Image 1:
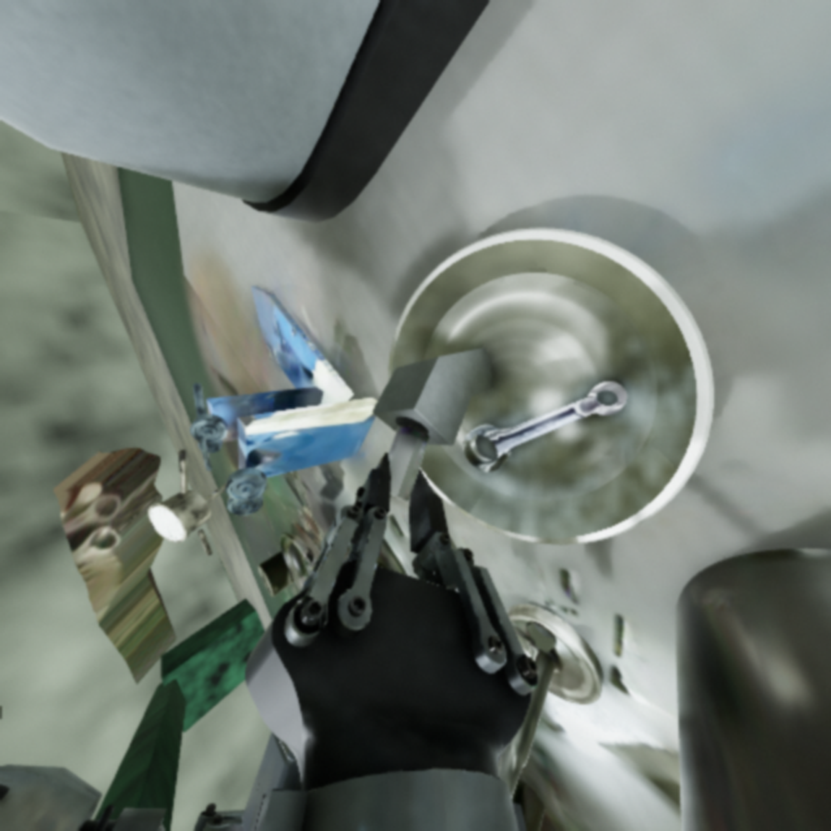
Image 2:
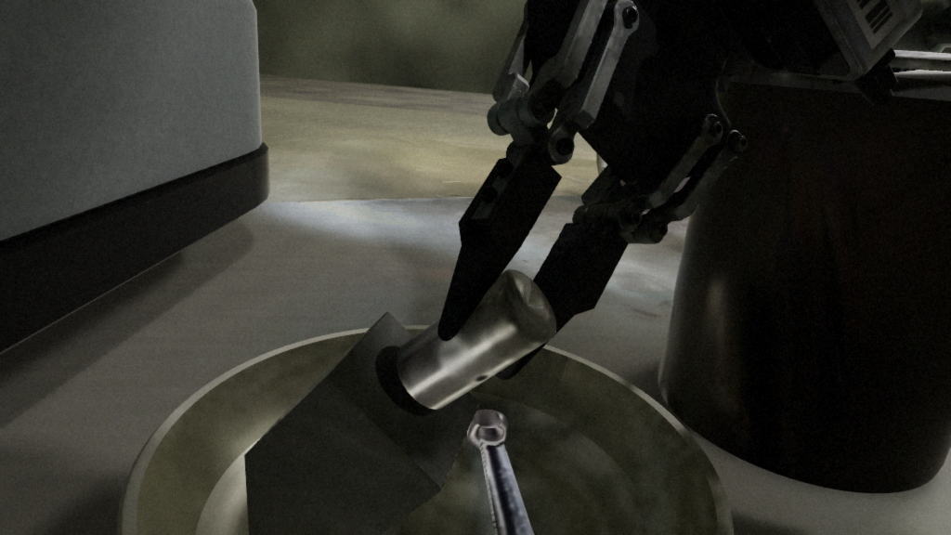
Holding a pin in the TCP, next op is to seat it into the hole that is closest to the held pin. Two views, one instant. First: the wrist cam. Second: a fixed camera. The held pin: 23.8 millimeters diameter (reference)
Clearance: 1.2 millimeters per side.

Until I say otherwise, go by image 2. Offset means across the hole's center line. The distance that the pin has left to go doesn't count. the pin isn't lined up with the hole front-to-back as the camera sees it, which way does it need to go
forward, toward the camera

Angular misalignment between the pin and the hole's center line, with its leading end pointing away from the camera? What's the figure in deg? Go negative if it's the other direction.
-1
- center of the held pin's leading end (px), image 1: (414, 431)
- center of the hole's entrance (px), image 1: (411, 426)
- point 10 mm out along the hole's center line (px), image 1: (406, 438)
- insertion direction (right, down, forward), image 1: [0.38, -0.82, 0.42]
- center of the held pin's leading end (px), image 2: (421, 376)
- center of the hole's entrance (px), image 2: (408, 379)
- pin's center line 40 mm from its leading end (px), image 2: (515, 313)
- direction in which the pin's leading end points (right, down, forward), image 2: [-0.73, 0.54, 0.41]
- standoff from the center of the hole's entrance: 3 mm
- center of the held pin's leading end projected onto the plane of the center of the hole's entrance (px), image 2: (416, 381)
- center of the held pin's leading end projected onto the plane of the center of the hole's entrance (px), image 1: (415, 428)
